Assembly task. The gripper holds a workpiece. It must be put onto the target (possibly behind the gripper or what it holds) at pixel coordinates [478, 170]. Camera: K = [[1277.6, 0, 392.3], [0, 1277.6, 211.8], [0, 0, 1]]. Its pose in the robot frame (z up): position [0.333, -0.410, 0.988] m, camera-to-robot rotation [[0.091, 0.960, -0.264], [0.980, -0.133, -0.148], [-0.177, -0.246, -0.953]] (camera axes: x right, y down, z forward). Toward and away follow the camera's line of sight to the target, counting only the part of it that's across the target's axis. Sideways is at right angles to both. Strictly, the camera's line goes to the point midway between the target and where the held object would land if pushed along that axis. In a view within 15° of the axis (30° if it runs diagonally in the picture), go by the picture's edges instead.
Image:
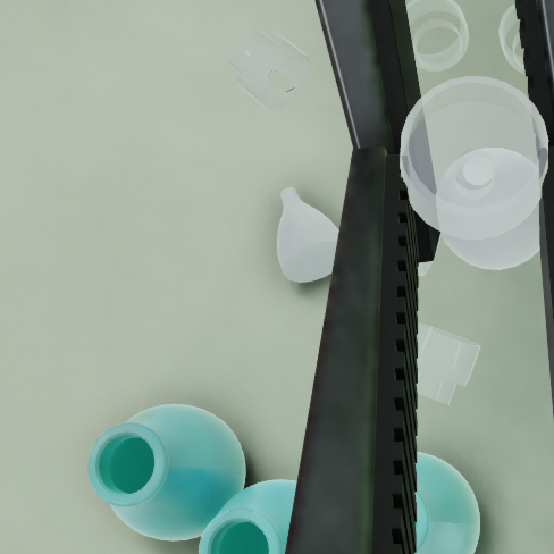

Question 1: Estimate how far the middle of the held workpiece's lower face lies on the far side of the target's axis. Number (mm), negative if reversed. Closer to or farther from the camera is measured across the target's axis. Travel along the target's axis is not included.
-3.8

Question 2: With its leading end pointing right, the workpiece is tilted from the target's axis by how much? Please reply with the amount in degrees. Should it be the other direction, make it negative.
-7

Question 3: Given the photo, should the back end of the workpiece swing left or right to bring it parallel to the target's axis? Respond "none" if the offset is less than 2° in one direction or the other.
Left

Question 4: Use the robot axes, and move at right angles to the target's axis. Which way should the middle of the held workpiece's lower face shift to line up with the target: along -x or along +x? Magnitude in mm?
-x, 4.0 mm

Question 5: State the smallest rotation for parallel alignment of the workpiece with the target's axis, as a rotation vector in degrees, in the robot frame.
[7, 0, 0]

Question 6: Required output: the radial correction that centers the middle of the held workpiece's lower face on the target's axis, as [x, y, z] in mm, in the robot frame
[-4.0, 0.2, 0.0]

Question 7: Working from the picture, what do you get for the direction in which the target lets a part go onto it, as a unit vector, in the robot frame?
[0.00, 0.00, -1.00]

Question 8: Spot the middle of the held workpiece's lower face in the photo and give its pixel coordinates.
(473,182)

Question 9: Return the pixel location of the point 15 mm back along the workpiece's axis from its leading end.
(474,149)

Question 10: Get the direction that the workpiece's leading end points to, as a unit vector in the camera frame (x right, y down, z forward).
[0.05, 0.26, 0.96]

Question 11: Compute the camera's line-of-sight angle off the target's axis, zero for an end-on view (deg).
17°

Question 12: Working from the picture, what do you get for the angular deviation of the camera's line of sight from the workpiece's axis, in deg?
17°

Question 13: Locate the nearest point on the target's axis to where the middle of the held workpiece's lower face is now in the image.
(472,154)

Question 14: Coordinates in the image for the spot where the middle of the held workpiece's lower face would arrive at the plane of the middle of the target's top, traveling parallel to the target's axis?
(479,196)

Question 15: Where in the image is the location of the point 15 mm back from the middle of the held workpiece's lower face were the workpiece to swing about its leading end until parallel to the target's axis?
(460,151)

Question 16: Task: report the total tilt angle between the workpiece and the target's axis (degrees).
7°

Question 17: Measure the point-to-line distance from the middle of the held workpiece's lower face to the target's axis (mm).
4.0 mm
